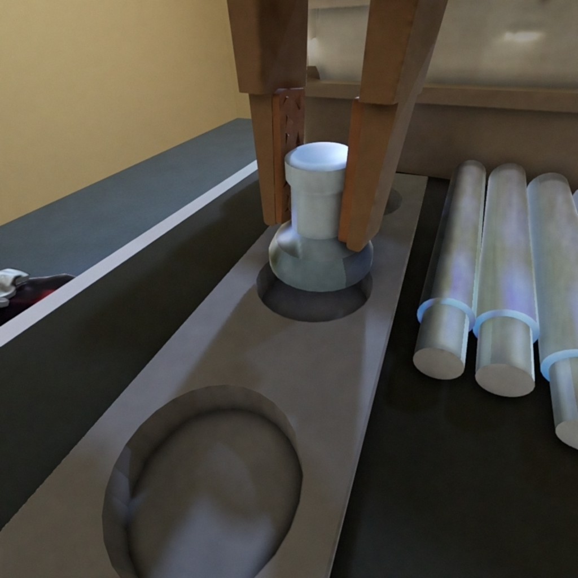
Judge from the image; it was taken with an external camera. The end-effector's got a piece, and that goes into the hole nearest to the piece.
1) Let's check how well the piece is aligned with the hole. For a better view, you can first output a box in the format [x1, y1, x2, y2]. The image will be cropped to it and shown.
[170, 130, 420, 380]
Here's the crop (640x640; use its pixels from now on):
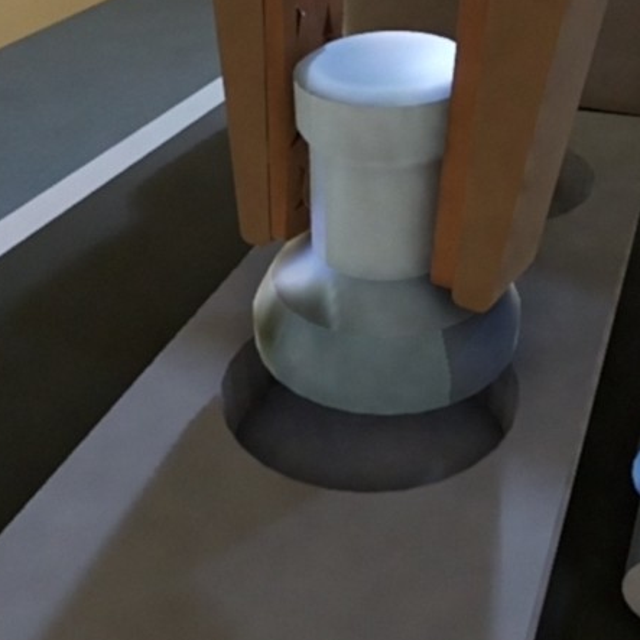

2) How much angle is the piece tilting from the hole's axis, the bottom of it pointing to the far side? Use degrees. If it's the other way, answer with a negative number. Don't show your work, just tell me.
+1.2

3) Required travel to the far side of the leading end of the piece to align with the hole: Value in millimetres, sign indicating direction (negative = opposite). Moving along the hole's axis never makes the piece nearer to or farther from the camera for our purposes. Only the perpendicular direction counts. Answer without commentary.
-10.4

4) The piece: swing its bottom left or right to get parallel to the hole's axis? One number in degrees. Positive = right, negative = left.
-0.1
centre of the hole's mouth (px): (367, 383)
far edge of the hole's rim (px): (369, 299)
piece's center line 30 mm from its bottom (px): (387, 97)
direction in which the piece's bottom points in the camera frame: [0.06, 0.73, 0.68]

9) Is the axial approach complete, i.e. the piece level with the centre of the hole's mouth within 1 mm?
yes
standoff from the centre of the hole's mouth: 0.9 mm
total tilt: 1.2°
